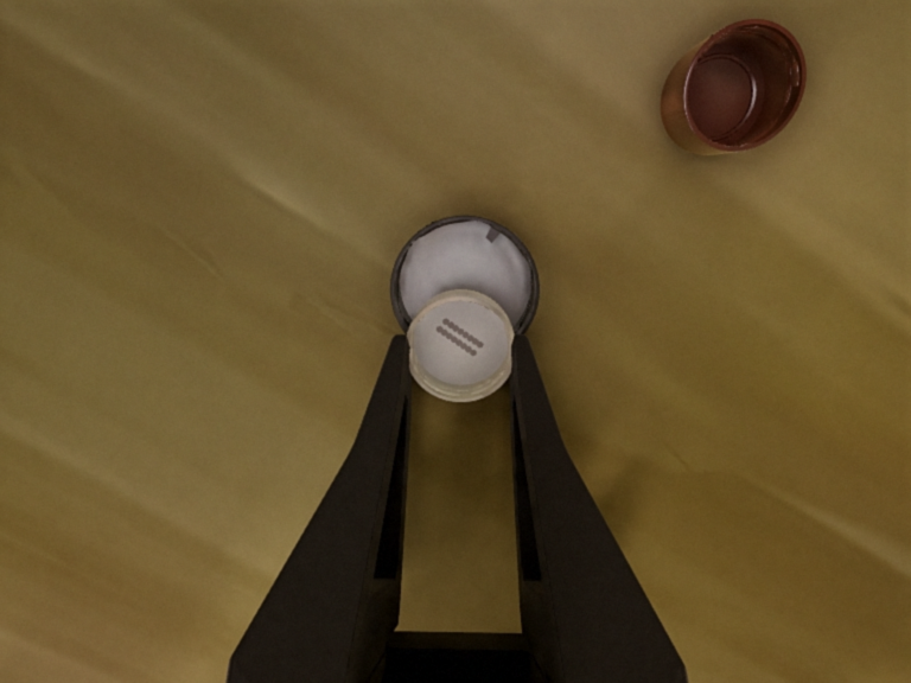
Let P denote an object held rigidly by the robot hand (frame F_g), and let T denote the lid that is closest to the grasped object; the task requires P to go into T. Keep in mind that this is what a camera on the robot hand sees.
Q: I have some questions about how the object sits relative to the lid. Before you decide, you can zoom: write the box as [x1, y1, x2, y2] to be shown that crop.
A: [330, 130, 700, 500]
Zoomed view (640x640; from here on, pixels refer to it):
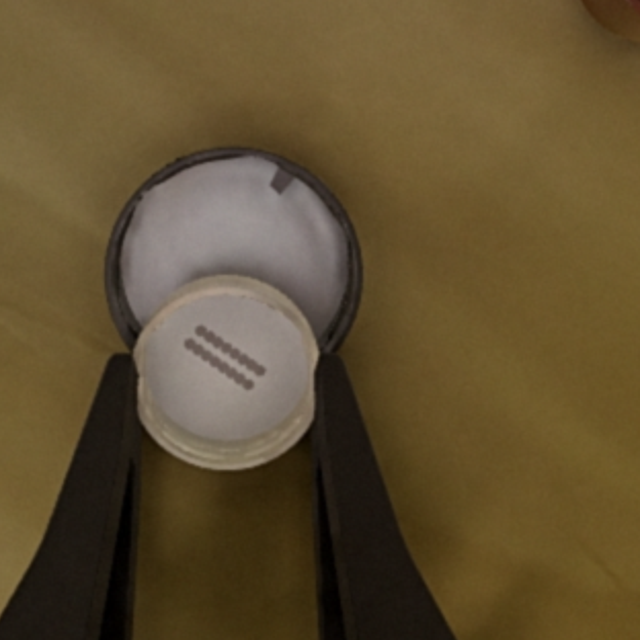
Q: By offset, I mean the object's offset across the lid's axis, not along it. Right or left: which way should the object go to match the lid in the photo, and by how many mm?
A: Right, 0.8 mm
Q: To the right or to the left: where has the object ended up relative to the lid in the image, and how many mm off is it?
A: To the left, 0.8 mm
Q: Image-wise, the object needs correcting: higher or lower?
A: Higher
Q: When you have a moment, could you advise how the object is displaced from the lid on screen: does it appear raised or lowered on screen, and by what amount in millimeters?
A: Lowered, 13.3 mm
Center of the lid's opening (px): [232, 280]
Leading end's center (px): [227, 361]
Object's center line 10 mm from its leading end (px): [226, 380]
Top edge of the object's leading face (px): [227, 273]
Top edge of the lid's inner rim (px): [233, 153]
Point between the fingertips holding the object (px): [225, 365]
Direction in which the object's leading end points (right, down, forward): [0.03, -0.30, 0.95]
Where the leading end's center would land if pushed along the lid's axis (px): [227, 357]
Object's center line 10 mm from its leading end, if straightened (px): [225, 380]
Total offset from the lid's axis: 13.4 mm
